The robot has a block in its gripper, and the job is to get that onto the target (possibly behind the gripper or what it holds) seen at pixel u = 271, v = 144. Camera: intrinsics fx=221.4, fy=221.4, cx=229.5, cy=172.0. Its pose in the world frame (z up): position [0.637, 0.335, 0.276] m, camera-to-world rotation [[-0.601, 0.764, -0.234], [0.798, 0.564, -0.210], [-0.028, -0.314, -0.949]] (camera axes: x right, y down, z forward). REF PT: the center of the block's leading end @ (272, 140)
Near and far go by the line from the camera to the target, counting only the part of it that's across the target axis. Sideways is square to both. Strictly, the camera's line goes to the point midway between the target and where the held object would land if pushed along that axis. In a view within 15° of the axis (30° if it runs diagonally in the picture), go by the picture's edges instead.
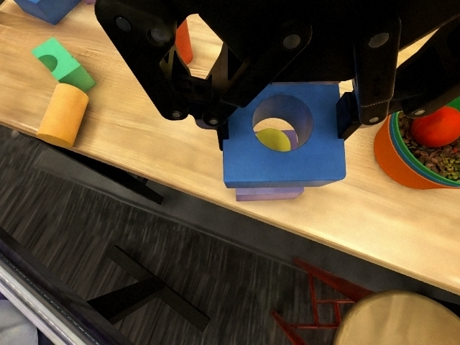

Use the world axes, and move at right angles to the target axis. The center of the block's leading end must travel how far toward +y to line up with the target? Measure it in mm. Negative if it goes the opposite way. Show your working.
Move to the right ≈ 0.2 mm, along [-0.28, 0.96, 0.00]
Move away from the viewer ≈ 15.5 mm, along [-0.96, -0.28, 0.00]
y: 0.2 × 0.96 + 15.5 × -0.28 = -4.1 mm
So: -4.1
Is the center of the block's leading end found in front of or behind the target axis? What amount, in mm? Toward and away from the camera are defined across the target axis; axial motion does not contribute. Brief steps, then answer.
Lower end at (272, 140), target at (271, 144)
Gap along the axis ≈ 39.1 mm
Pushed straight on, it lands at (266, 158)
Its miss has a component of 14.5 px toward the viewer
Scale that way ≈ 0.94 px/mm
Offset = 14.5 / 0.94 = 15.4 mm
So: 15.4 mm in front
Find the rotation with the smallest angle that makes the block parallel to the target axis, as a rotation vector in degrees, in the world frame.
[5, -7, 0]
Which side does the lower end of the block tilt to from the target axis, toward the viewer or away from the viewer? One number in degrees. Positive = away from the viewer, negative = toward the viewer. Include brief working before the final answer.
If it were straight, the block would be seen about 28° from end-on
It's seen about 20° from end-on
Its top leans 28 - 20 = 8° toward the viewer, so its lower end points away from the viewer
So: 8
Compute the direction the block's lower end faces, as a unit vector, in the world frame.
[-0.13, -0.09, -0.99]
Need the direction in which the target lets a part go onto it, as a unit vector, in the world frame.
[0.00, 0.00, -1.00]
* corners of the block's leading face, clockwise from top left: (225, 97), (317, 94), (324, 186), (226, 188)
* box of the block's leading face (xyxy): [225, 94, 324, 188]
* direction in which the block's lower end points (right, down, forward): [0.03, 0.16, 0.99]
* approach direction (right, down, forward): [0.03, 0.31, 0.95]
